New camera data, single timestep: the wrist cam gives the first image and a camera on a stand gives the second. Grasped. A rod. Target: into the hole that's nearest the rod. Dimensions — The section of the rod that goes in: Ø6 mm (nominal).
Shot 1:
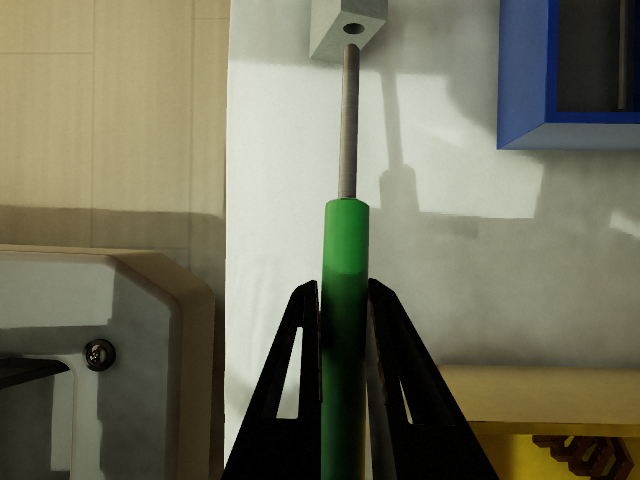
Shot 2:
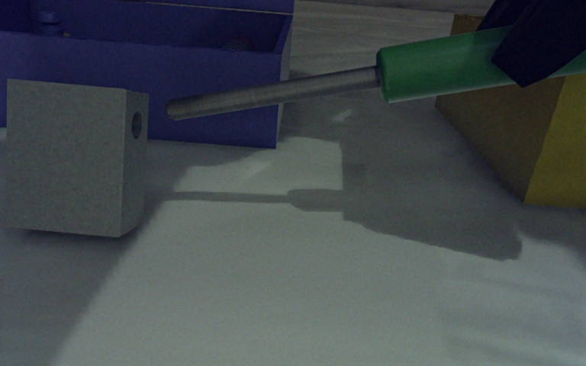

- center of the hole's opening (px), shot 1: [353, 28]
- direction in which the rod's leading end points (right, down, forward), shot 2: [-0.98, 0.14, 0.12]
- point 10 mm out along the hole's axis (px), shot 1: [352, 55]
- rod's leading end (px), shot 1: [351, 46]
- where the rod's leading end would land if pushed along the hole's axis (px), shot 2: [134, 107]

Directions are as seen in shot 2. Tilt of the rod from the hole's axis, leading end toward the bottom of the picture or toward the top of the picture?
down

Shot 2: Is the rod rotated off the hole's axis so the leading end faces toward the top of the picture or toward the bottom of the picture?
down
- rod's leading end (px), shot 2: [167, 110]

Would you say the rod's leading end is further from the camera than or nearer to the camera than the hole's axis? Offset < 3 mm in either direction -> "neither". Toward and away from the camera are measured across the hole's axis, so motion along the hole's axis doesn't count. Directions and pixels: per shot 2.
neither

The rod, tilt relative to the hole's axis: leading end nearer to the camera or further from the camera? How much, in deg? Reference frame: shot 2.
further, 4°

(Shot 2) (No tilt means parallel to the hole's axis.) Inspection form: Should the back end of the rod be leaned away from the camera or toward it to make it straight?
The back end should be leaned 4° away from the camera.
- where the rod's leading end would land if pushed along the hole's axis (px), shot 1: [353, 21]
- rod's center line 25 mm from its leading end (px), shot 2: [252, 96]
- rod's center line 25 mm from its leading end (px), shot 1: [349, 108]
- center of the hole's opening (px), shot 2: [136, 125]
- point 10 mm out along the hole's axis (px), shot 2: [170, 128]
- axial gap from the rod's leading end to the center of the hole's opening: 9 mm
